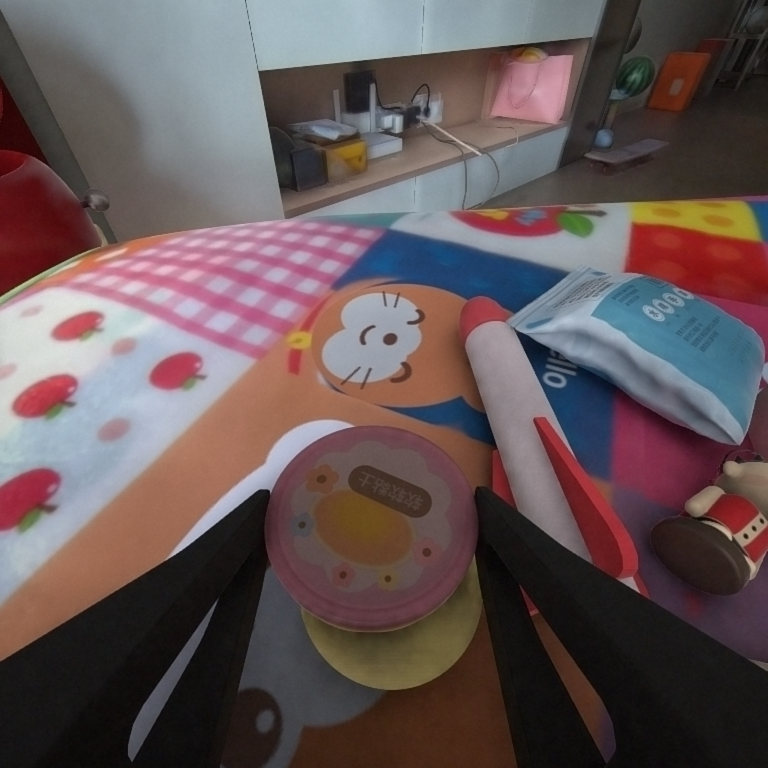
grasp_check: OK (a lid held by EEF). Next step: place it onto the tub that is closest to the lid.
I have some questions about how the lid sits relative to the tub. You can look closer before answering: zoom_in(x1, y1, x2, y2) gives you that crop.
zoom_in(220, 368, 620, 768)
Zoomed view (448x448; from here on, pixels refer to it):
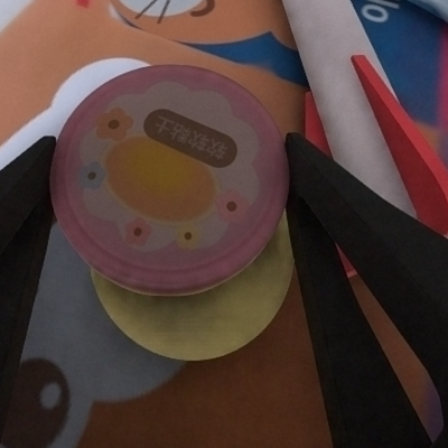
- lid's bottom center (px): x=170, y=169
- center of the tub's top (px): x=191, y=231
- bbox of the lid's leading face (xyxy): [58, 81, 281, 297]
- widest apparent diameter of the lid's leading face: 225 px
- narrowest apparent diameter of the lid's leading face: 215 px
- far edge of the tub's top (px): x=189, y=138
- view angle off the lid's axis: 27°
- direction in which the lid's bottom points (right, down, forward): [-0.01, 0.72, 0.69]
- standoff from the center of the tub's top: 10 mm
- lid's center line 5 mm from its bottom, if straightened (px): x=170, y=160
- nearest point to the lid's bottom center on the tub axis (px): x=191, y=216
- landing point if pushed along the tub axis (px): x=171, y=186

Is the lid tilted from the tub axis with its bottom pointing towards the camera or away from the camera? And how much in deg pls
towards, 1°

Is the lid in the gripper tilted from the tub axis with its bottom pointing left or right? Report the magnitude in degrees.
0°

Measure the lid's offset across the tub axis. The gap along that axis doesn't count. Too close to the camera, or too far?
Too far.

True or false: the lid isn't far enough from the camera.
False
